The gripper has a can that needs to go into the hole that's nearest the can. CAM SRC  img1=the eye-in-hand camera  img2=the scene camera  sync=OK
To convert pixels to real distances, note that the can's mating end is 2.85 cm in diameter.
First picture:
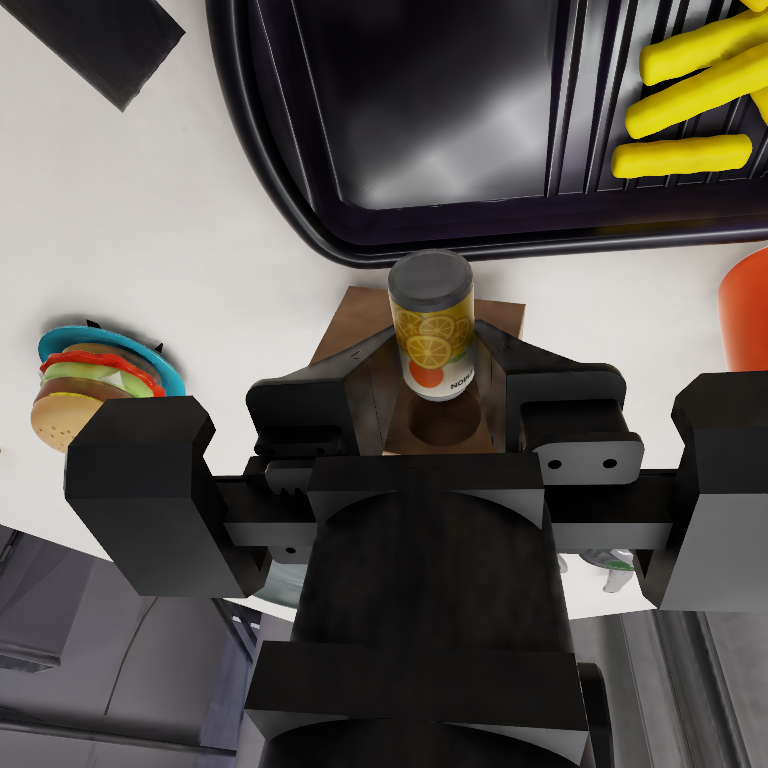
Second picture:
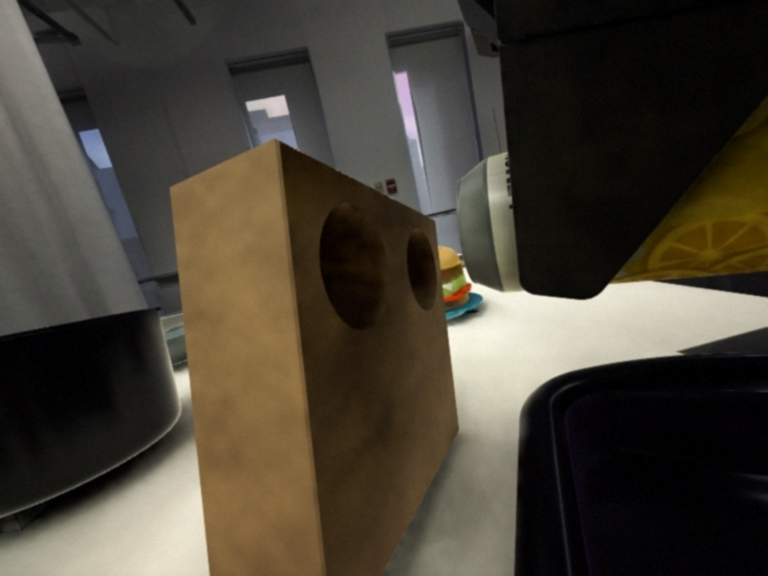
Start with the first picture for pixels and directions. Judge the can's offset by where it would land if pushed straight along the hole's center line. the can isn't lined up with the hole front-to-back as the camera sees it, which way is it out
forward, toward the camera
